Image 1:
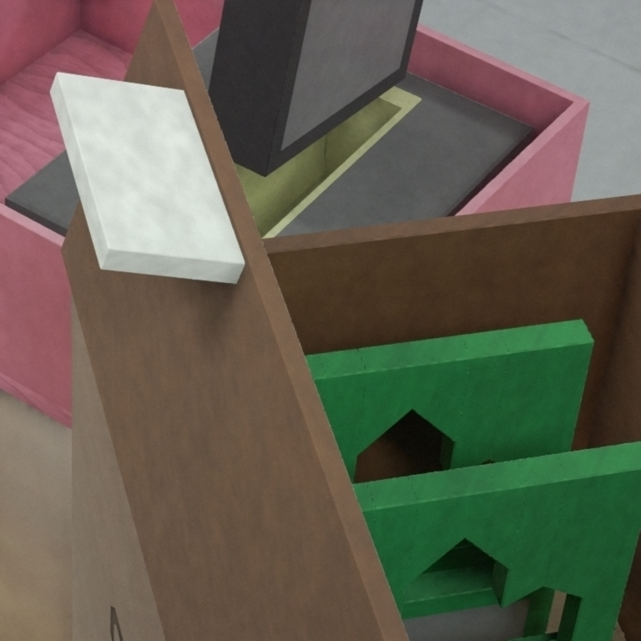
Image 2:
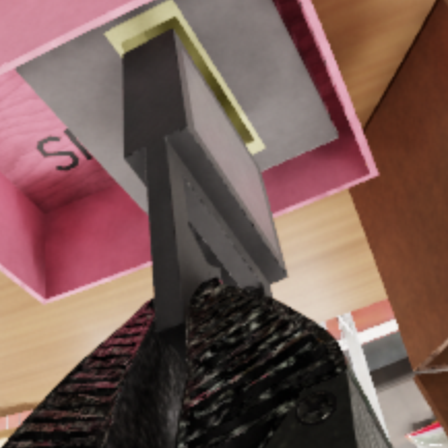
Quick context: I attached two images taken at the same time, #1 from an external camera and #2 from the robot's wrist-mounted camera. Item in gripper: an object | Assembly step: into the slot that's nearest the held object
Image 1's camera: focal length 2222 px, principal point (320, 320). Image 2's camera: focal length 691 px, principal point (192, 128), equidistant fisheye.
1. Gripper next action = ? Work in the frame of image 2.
Swing the object's back end 9 degrees to the far side, pivoting on its leading end. Shift the object 3 mm to the far side. Then slide it straight in.
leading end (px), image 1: (305, 110)
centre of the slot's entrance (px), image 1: (292, 159)
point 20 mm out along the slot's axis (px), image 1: (297, 91)
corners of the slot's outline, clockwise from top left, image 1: (173, 214), (332, 76), (402, 108), (248, 251)
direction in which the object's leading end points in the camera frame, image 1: [-0.18, 0.80, 0.57]
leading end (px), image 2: (195, 114)
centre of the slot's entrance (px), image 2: (192, 96)
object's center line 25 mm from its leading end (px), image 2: (203, 162)
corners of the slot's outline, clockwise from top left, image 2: (118, 43), (175, 15), (255, 140), (206, 162)
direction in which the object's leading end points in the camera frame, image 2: [-0.09, -0.58, 0.81]
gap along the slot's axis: 13 mm
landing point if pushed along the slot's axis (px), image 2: (190, 89)
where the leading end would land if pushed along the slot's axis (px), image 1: (301, 153)

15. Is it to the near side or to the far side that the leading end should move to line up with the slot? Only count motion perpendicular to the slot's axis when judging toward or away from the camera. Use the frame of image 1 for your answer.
near side

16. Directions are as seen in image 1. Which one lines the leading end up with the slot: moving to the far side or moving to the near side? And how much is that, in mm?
2 mm to the near side
